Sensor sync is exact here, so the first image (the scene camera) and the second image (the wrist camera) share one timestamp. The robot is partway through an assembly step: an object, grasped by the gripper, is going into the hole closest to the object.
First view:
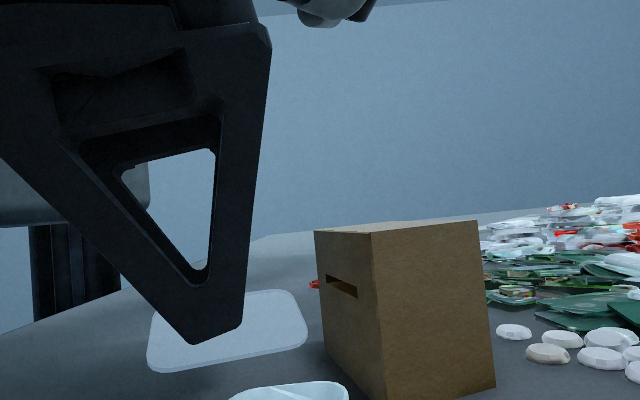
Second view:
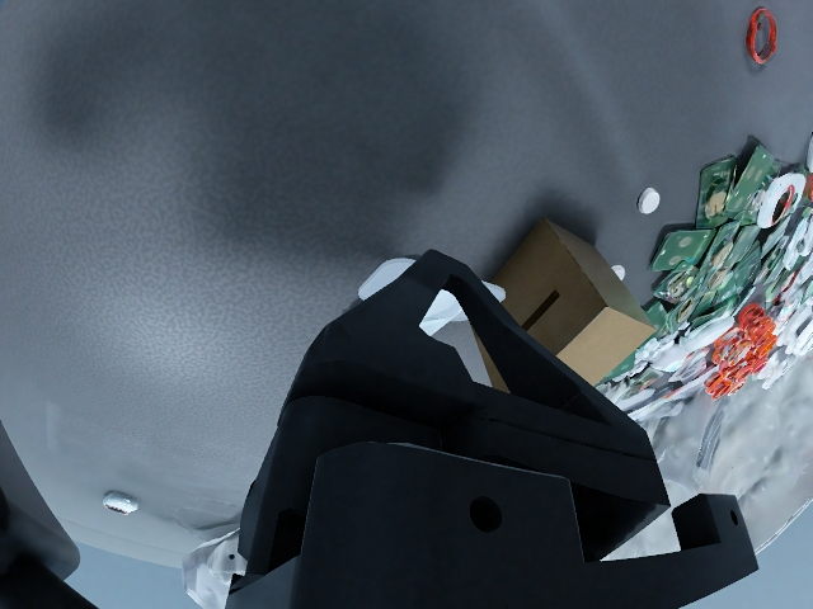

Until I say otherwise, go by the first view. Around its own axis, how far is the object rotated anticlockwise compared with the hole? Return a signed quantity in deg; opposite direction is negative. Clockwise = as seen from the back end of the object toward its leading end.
-23
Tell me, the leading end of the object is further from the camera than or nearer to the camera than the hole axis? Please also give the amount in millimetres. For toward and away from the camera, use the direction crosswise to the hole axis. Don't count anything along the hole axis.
3.1 mm nearer
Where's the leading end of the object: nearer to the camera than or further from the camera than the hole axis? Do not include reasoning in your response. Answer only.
nearer
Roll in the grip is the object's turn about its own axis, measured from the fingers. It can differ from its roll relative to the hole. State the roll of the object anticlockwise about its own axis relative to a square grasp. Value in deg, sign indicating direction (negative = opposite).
-22
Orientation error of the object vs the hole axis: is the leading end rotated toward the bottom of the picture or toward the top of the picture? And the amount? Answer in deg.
1° down
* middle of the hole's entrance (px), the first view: (339, 284)
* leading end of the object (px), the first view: (300, 312)
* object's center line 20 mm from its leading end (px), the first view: (240, 322)
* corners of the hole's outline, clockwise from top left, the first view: (325, 273), (356, 286), (357, 299), (326, 283)
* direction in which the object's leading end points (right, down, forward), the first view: [0.95, -0.06, 0.31]
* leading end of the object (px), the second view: (485, 308)
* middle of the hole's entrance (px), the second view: (530, 322)
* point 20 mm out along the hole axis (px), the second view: (491, 310)
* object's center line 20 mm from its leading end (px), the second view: (441, 296)
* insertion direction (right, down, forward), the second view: [0.87, 0.24, 0.43]
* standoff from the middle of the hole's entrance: 16.9 mm
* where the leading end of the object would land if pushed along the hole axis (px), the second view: (517, 318)
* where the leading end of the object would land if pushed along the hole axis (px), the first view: (345, 304)
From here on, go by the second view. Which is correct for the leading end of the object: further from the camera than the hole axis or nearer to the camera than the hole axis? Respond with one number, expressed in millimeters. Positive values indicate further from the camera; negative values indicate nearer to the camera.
7.8
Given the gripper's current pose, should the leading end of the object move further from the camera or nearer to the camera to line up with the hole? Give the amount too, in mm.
7.8 mm nearer
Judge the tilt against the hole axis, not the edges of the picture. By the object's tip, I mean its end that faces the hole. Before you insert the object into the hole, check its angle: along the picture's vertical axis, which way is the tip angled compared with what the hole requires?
Up
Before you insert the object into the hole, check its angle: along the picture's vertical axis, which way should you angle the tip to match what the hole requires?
Down
